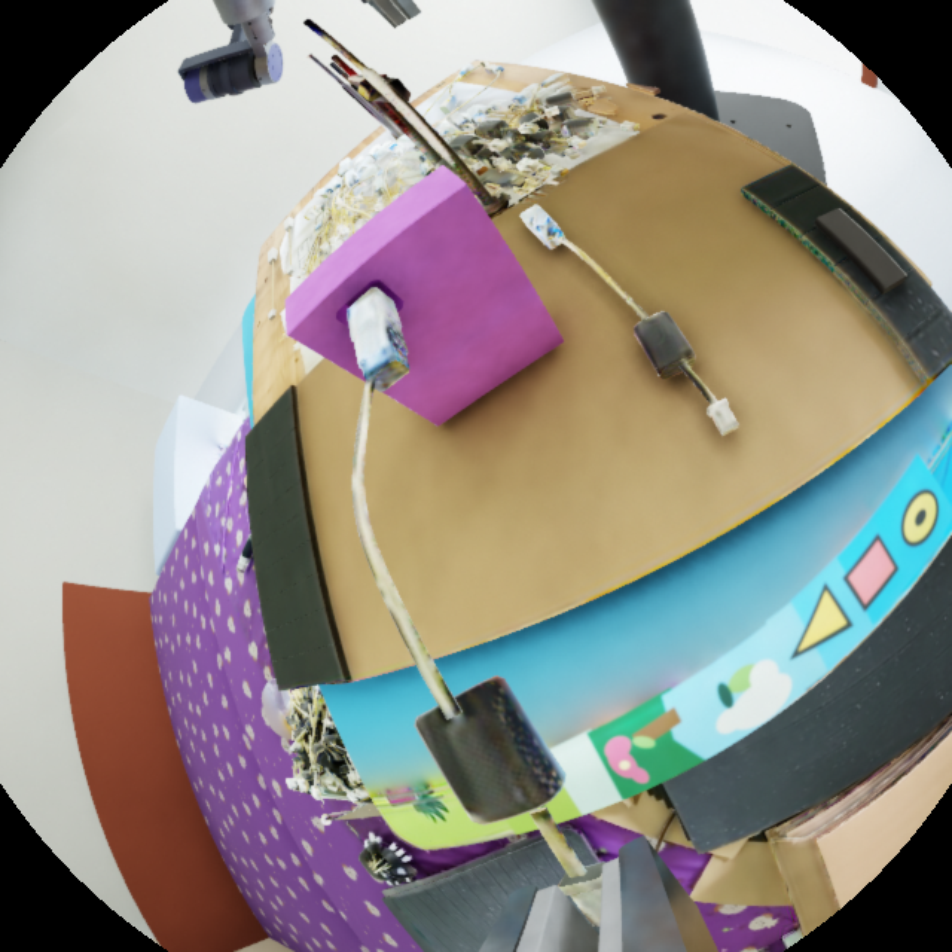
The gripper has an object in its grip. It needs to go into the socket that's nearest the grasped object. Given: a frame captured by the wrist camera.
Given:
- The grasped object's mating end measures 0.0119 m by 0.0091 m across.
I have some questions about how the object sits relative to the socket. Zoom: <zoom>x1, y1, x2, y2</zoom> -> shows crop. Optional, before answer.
<zoom>250, 220, 450, 420</zoom>
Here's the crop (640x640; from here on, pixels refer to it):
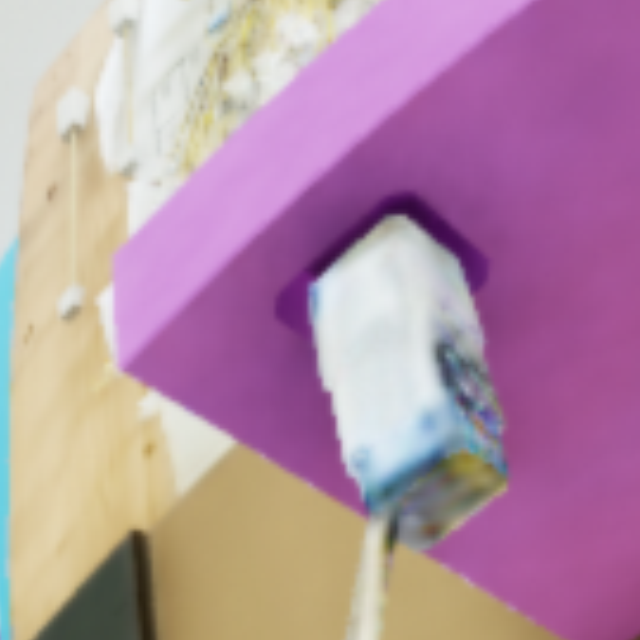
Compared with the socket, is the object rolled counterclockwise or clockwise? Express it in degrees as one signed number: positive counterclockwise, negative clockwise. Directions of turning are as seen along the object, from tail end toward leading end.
1.5
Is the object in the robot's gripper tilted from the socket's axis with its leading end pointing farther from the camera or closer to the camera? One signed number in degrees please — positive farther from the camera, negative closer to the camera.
1.3
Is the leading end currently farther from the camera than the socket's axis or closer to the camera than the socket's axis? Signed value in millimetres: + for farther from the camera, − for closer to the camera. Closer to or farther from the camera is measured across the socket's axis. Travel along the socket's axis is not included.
-6
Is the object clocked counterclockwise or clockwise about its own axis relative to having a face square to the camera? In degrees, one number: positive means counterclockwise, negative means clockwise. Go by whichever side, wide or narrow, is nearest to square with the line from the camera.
29.8
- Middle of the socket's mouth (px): [382, 287]
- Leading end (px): [381, 274]
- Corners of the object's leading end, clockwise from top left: [299, 291], [394, 203], [462, 259], [369, 340]
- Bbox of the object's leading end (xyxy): [299, 203, 462, 340]
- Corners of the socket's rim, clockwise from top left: [261, 308], [402, 182], [501, 271], [366, 383]
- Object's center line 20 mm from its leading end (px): [422, 413]
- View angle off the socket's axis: 36.3°
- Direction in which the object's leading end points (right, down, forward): [-0.34, -0.82, 0.45]
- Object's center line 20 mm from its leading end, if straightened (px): [427, 416]
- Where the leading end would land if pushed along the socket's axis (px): [370, 240]
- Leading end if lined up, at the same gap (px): [394, 322]
